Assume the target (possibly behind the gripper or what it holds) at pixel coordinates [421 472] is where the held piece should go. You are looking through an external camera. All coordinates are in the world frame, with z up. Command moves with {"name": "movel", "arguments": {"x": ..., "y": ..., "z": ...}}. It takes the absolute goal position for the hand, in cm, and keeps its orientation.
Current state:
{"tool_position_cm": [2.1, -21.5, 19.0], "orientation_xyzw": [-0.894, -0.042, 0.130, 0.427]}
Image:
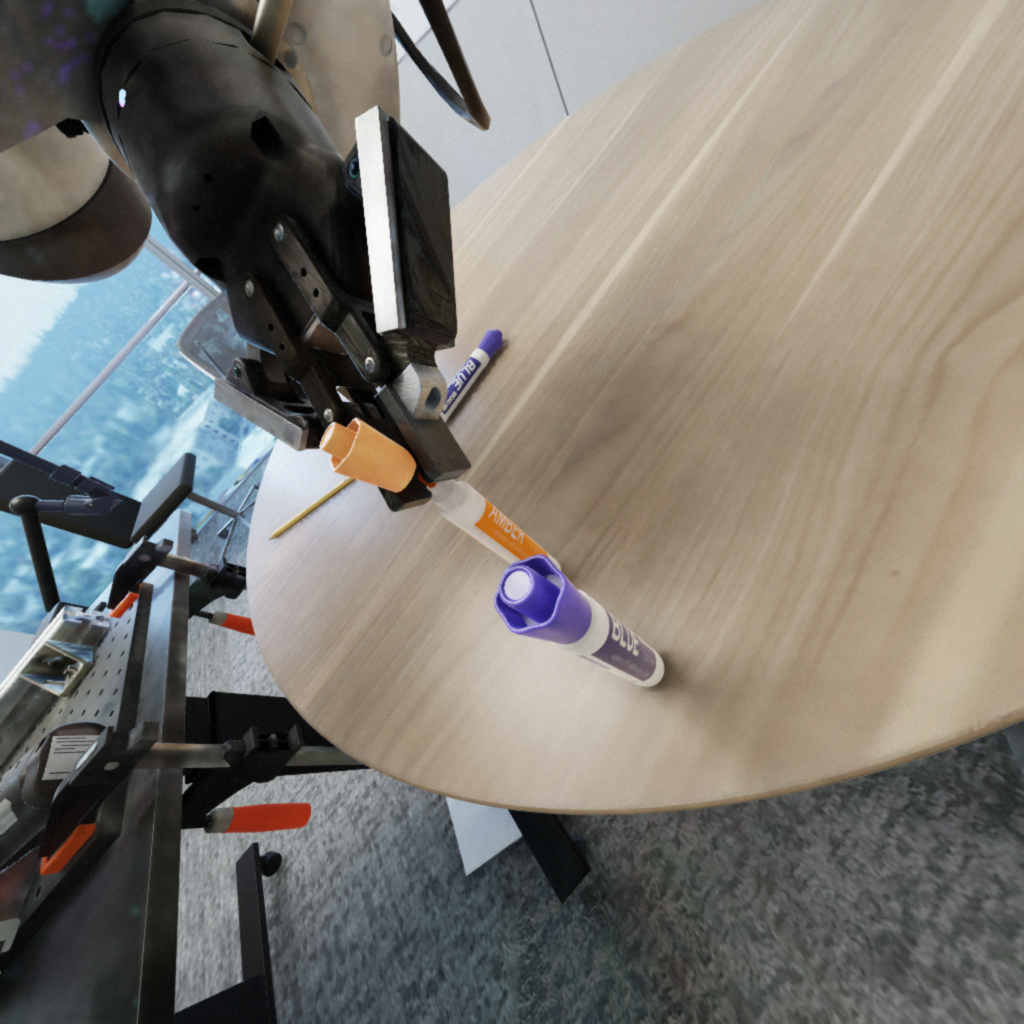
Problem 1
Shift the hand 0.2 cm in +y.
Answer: {"name": "movel", "arguments": {"x": 2.1, "y": -21.3, "z": 19.0}}
